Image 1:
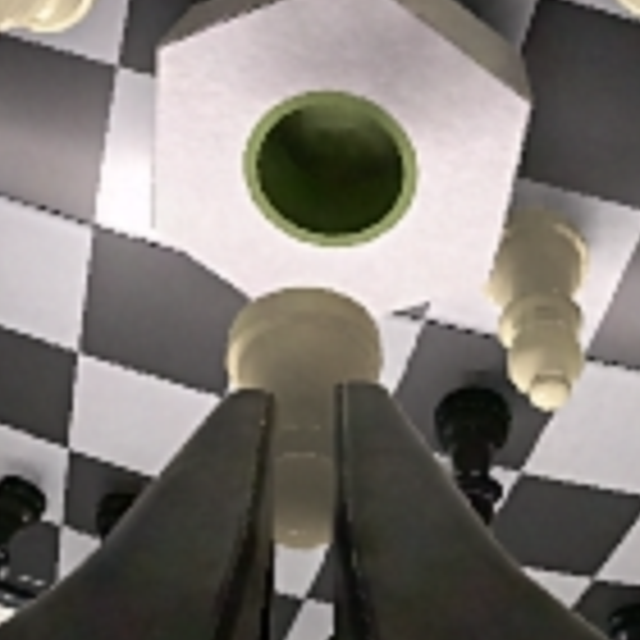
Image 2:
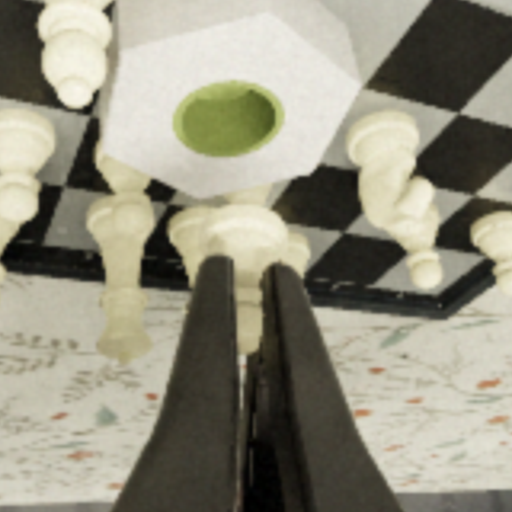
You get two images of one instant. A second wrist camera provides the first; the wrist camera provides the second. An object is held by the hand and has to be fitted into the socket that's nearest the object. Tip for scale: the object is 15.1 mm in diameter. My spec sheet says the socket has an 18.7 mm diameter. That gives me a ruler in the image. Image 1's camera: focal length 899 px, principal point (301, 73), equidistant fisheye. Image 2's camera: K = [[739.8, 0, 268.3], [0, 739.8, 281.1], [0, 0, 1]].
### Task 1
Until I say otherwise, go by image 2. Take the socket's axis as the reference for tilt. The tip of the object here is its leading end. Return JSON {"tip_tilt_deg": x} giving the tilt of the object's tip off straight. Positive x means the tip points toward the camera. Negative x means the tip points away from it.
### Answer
{"tip_tilt_deg": -8}

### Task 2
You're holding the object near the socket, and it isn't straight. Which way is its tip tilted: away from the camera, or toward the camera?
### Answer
away

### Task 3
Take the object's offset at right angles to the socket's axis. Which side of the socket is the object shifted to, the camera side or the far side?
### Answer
The camera side, 4.2 mm.

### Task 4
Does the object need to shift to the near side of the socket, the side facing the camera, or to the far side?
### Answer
far

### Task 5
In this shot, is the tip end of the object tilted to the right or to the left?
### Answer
It's tilted to the right.
